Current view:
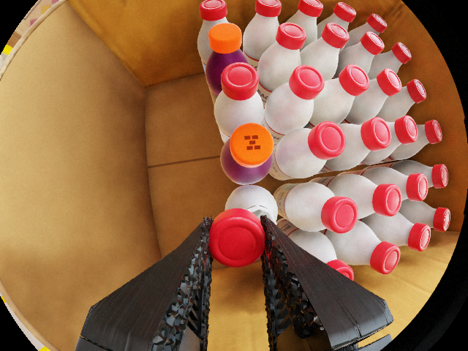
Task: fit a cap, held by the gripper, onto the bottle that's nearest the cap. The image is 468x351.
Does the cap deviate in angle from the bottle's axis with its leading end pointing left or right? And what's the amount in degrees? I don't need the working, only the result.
left, 1 degree

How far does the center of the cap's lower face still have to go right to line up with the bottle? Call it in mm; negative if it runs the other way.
15.1

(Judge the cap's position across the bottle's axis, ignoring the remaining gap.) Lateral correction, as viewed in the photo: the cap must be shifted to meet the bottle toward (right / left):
Right

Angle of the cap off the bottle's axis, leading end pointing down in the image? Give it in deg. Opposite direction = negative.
-6

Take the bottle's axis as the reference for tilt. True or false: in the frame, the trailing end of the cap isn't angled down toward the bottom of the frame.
False
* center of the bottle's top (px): (259, 224)
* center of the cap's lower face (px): (236, 233)
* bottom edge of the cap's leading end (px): (236, 256)
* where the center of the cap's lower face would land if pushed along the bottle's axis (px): (236, 225)
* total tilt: 7 degrees
